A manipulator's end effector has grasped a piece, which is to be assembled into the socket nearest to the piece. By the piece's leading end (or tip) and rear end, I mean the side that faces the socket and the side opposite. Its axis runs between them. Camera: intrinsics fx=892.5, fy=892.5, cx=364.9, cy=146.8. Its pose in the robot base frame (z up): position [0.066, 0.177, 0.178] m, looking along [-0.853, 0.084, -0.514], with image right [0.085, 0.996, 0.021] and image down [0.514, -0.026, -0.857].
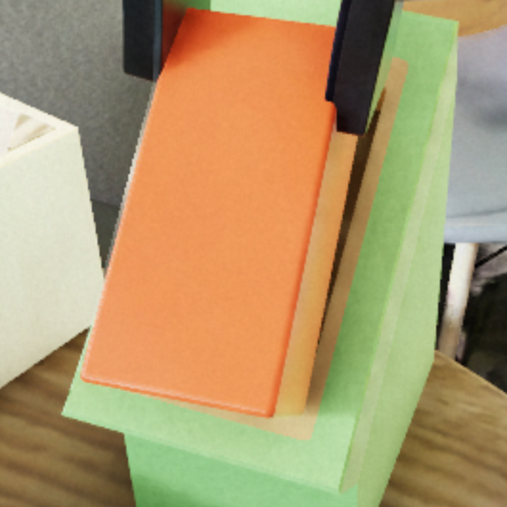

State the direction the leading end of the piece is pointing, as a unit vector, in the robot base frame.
[-0.65, 0.18, -0.74]

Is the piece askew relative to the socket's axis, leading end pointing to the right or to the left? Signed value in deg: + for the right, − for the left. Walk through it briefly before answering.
Leading end at (258, 232)
20 mm back along its center line: (231, 207)
If it were straight, that would be at (233, 207)
The difference has a component of 2.5 px to the left
At about 6.18 px/mm, that's 2.5 / 6.18 = 0.4 mm
Its rear end leans asin(0.4 / 20) = 1° that way, so its leading end points to the right
=> +1

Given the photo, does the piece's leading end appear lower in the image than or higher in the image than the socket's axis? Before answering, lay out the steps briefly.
Leading end at (258, 232), socket at (268, 217)
Gap along the axis ≈ 2.9 mm
Pushed straight in, it lands at (262, 236)
Its miss has a component of 18.3 px toward the bottom of the picture
Scale that way ≈ 5.33 px/mm
Offset = 18.3 / 5.33 = 3.4 mm
=> lower

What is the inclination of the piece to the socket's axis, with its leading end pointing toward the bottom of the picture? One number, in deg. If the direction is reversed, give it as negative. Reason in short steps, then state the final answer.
Leading end at (258, 232)
20 mm back along its center line: (231, 207)
If it were straight, that would be at (233, 207)
The difference has a component of 0.3 px toward the bottom of the picture
At about 6.13 px/mm, that's 0.3 / 6.13 = 0.0 mm
Its rear end leans asin(0.0 / 20) = 0° that way
=> 0

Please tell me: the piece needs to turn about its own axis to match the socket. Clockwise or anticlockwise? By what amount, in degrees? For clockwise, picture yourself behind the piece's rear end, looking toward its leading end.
clockwise, 4 degrees

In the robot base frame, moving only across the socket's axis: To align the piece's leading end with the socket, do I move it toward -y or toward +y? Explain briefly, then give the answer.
Move to the right ≈ 1.0 mm, along [0.14, 0.99, 0.09]
Move toward the bottom of the picture ≈ -3.4 mm, along [0.74, -0.05, -0.67]
y: 1.0 × 0.99 + -3.4 × -0.05 = 1.2 mm
=> +y

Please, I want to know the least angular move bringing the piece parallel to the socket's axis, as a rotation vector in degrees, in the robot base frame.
[-1, 0, 1]

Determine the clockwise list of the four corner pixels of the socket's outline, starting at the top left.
(237, 53), (387, 85), (302, 403), (139, 359)

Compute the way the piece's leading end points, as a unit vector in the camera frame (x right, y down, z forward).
[0.11, 0.29, 0.95]

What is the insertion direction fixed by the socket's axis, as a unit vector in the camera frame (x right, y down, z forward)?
[0.09, 0.29, 0.95]
